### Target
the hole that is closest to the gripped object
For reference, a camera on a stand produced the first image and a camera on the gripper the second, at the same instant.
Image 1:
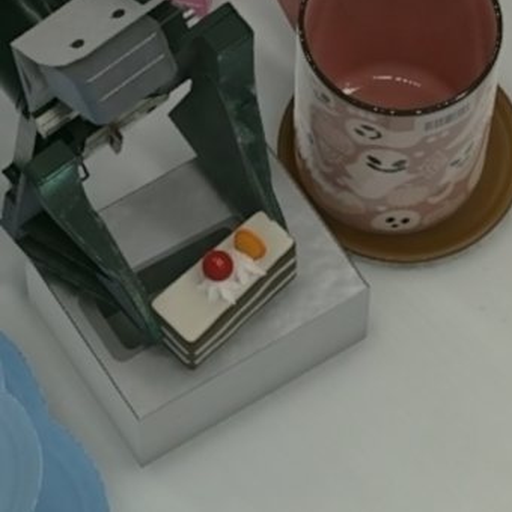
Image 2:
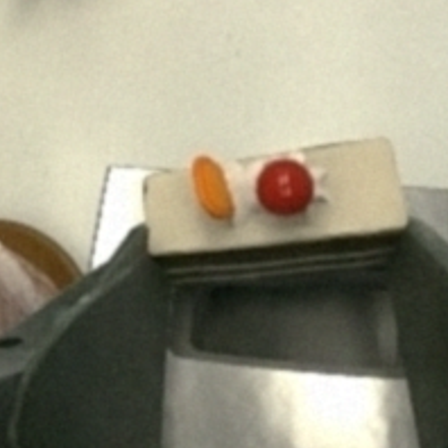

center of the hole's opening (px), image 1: (176, 286)
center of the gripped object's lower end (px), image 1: (225, 305)
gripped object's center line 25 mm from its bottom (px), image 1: (225, 282)
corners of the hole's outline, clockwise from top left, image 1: (89, 297), (225, 221), (263, 275), (127, 352)
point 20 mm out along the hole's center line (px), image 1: (176, 266)
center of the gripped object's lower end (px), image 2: (273, 240)
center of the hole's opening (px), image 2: (305, 316)
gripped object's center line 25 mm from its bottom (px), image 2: (273, 211)
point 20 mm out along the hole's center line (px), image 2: (307, 305)
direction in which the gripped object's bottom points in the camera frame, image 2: [-0.05, 0.41, 0.91]
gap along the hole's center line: 6.1 mm
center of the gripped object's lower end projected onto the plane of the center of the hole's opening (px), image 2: (273, 246)
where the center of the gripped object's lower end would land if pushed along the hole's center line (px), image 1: (225, 311)

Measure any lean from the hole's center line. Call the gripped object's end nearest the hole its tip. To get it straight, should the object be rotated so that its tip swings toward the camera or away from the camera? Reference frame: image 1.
Toward the camera

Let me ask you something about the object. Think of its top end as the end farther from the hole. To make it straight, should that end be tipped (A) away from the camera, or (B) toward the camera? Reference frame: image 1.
A

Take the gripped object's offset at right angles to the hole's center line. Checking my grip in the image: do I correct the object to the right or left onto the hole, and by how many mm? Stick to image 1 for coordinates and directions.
Left, 20.8 mm

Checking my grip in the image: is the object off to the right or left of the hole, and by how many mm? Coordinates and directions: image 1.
Right, 20.8 mm

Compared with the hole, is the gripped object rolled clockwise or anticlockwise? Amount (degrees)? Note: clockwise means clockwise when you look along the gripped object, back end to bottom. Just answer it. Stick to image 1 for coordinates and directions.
12 degrees anticlockwise

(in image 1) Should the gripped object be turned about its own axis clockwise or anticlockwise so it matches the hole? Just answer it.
clockwise

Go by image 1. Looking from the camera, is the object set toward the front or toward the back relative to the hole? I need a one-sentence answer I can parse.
It is set toward the front.

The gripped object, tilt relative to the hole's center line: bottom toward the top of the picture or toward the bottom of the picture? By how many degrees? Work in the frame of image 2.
1 degree down
